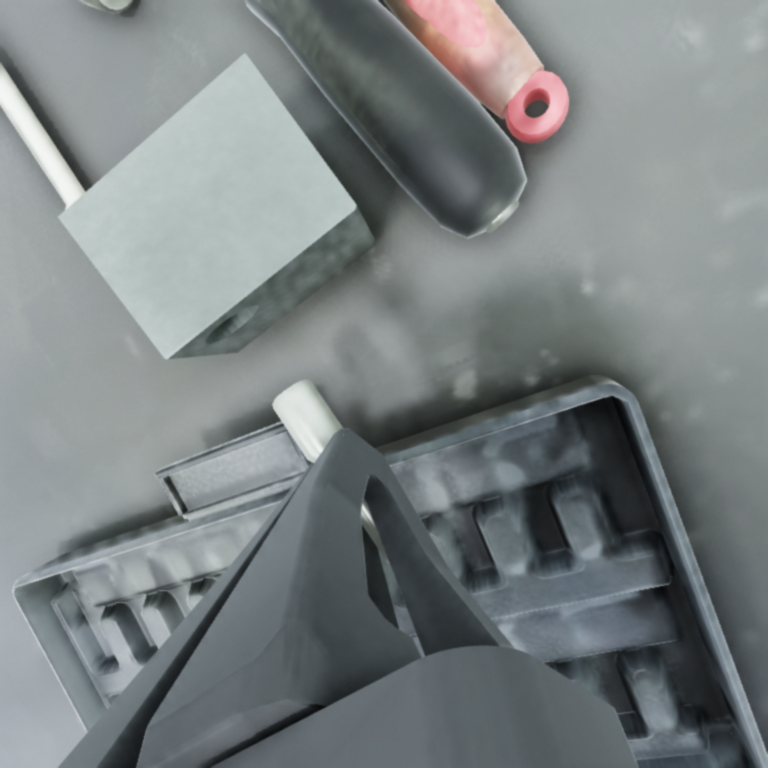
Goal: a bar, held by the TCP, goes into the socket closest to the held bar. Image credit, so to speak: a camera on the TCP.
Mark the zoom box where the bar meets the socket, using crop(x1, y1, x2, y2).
crop(140, 240, 370, 470)
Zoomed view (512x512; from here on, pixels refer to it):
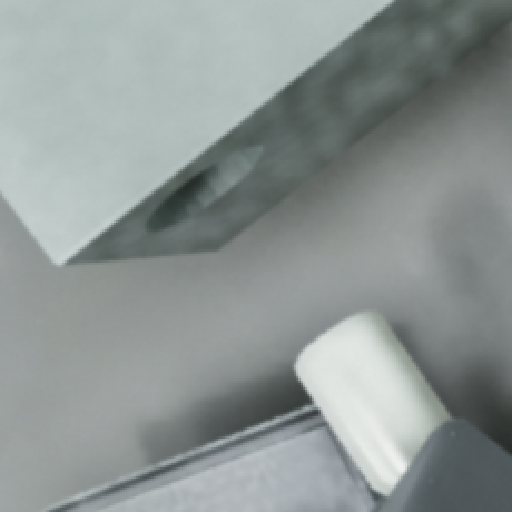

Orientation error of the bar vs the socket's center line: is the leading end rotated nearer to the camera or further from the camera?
further

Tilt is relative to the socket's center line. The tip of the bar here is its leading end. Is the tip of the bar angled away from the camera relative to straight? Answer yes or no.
yes

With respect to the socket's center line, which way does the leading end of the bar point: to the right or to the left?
right

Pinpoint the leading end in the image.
[332, 336]

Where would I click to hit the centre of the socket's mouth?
[204, 189]

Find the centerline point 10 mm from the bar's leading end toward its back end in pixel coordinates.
[384, 410]

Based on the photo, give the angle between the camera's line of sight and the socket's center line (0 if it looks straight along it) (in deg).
76.4

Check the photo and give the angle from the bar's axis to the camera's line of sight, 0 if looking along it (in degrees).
78.3

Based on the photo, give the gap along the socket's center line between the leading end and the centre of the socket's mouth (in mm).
21

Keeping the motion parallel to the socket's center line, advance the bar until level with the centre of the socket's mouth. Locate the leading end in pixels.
[216, 180]
